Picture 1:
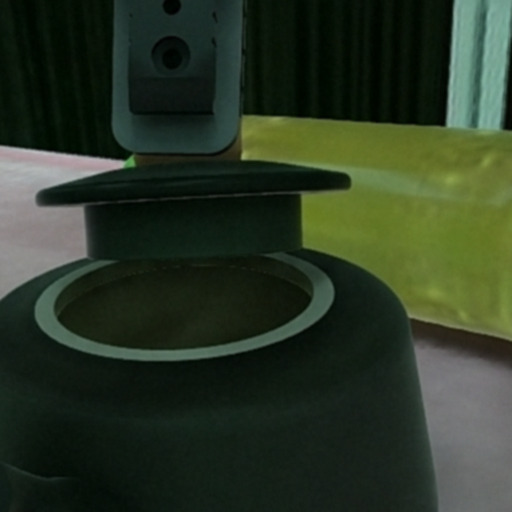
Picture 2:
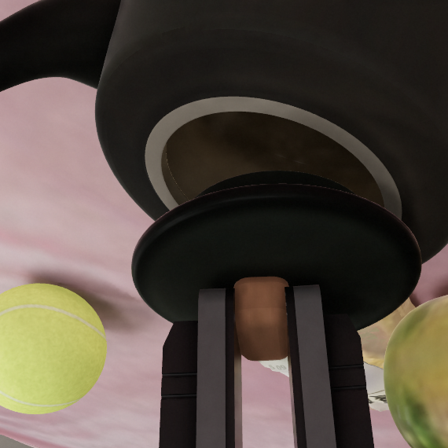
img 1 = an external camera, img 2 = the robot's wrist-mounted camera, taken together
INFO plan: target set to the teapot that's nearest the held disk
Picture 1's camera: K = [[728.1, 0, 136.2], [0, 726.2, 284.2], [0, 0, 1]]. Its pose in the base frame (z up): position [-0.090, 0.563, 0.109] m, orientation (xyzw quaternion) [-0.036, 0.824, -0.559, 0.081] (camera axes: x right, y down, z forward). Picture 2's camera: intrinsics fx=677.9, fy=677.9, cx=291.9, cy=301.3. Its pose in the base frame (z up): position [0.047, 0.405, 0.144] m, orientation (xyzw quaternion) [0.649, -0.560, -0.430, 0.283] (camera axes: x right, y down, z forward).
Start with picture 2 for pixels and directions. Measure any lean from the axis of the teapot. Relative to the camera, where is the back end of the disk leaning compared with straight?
Toward the camera
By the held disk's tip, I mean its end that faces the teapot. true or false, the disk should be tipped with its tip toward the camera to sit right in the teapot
true
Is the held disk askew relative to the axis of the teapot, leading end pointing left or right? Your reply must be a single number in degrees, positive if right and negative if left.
-15
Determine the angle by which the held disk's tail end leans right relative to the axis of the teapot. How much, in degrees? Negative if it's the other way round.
+15
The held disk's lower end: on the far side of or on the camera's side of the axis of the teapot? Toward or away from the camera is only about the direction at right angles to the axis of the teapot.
far side
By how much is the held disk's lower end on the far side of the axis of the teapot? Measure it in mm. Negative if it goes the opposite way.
+1.9
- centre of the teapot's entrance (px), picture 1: (181, 291)
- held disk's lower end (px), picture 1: (193, 252)
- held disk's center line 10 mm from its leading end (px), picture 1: (191, 201)
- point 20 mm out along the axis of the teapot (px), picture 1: (173, 192)
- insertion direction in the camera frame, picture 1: [0.09, 0.93, 0.36]
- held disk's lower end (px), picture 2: (276, 232)
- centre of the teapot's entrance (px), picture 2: (271, 197)
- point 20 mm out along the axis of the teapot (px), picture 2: (246, 272)
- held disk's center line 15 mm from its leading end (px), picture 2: (277, 291)
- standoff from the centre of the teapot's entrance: 7.0 mm
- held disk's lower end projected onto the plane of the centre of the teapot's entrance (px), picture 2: (284, 207)
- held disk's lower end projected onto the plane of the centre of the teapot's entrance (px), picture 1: (195, 285)
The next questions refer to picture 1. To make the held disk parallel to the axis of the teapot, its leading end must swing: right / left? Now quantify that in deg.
2 degrees right
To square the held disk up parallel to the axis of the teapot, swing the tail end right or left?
left
